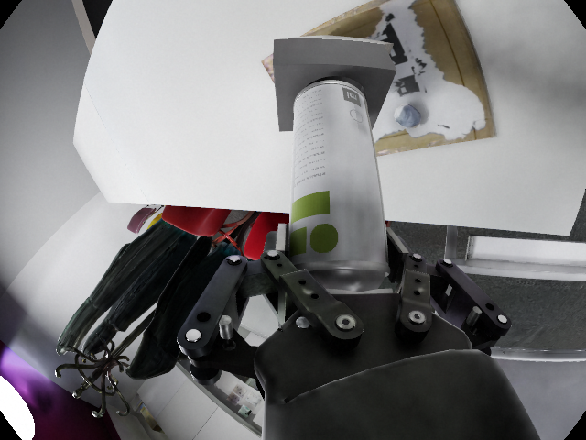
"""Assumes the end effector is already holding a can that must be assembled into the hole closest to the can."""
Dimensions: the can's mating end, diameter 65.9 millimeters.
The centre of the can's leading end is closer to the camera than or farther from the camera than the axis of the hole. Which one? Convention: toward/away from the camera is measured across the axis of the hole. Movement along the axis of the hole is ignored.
closer
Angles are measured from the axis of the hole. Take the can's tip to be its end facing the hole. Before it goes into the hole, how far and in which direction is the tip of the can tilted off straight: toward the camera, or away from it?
4° away from the camera
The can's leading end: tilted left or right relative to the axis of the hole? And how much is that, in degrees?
right, 3 deg
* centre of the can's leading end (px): (330, 108)
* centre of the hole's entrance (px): (332, 102)
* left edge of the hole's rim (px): (298, 107)
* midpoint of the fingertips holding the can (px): (333, 233)
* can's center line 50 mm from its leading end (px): (333, 152)
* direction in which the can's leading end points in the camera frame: [0.04, -0.94, 0.35]
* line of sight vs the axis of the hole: 46 deg
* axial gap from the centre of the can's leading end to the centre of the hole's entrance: 1.6 cm
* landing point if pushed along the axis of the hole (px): (328, 97)
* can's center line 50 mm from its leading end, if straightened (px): (337, 154)
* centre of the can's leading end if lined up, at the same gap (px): (334, 114)
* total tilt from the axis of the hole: 5 deg
